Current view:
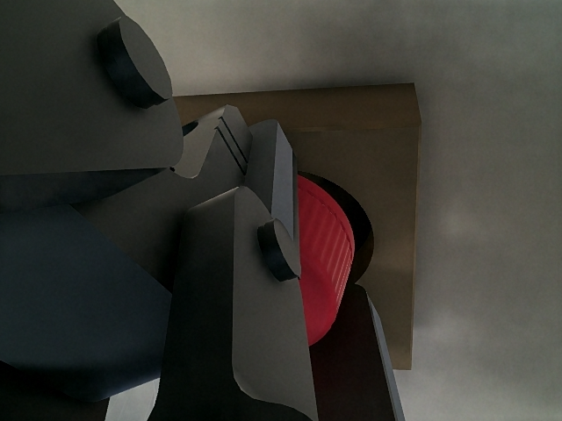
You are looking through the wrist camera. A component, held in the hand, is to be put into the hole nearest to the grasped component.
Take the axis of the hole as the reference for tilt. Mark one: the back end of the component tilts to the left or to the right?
left
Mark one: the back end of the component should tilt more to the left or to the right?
right
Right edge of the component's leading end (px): [352, 260]
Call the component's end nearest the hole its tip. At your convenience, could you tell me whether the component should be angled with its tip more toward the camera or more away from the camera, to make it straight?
Away
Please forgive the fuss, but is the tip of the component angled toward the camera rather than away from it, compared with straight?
Yes
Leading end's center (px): [273, 236]
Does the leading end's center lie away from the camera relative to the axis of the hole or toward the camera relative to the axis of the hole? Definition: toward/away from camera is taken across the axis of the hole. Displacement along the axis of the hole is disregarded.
Toward
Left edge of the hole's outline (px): [205, 225]
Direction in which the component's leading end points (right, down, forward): [0.26, -0.57, 0.78]
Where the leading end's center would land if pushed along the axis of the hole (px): [276, 221]
